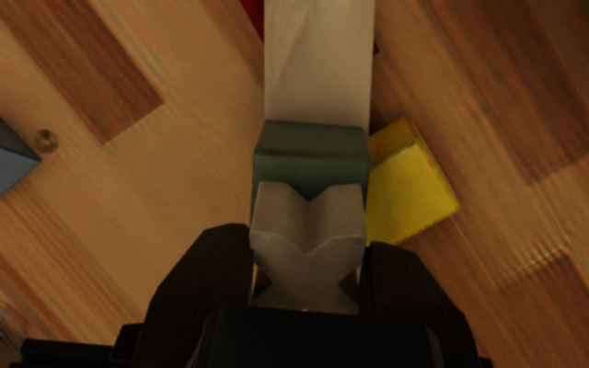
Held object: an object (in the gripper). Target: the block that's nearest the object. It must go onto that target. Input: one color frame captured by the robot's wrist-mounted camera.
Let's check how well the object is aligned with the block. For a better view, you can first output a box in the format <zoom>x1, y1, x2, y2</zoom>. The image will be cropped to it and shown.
<zoom>200, 88, 480, 368</zoom>
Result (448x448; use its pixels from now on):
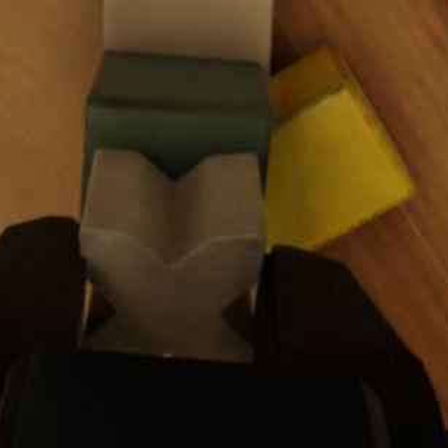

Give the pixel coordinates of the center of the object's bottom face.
x=173, y=221

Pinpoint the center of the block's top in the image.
x=172, y=195

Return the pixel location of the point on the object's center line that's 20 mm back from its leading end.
x=170, y=293

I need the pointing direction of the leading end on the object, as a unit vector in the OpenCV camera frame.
[0.04, -0.44, 0.90]

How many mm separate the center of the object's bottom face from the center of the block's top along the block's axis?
2.1 mm

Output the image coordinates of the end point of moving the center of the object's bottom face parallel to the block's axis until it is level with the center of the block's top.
x=173, y=215

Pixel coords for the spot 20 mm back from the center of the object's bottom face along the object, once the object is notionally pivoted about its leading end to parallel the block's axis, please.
x=172, y=281

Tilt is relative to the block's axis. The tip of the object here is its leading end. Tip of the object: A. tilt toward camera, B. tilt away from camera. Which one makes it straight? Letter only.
B

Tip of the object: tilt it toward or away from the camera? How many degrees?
Away, 5.8°

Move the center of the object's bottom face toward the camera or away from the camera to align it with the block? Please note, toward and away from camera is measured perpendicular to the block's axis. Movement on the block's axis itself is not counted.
Toward

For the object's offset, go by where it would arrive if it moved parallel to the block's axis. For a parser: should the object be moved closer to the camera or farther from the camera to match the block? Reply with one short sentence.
It should be moved closer to the camera.

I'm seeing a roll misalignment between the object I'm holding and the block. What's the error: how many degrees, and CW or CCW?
2.6° CCW

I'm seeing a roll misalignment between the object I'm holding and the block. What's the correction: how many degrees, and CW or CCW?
2.6° CW

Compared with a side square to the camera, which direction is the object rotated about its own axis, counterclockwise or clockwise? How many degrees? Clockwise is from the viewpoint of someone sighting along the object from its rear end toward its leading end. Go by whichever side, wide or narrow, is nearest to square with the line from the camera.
Counterclockwise, 0.3°
